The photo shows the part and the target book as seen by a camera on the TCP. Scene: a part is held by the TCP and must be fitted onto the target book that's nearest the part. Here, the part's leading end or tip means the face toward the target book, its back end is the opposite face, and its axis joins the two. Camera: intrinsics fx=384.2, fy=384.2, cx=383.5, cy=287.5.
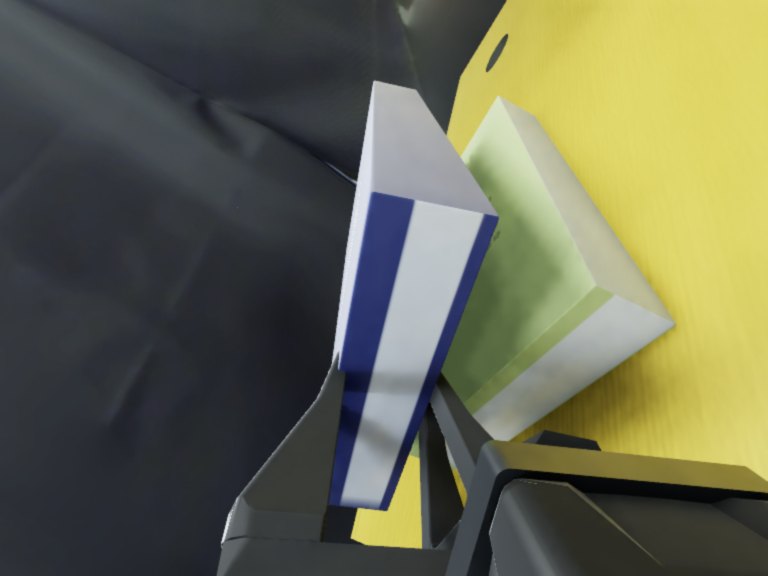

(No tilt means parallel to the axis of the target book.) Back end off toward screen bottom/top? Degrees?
Toward screen bottom, 14°
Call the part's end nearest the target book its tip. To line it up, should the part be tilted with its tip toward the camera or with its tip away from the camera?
Tilt it 3° with its tip away from the camera.
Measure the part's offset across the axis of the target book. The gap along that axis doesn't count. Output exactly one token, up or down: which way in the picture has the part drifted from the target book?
down
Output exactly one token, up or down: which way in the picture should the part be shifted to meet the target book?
up
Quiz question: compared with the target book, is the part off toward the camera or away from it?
Toward it
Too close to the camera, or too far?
Too close.
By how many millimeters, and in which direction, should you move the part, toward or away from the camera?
32 mm away from the camera
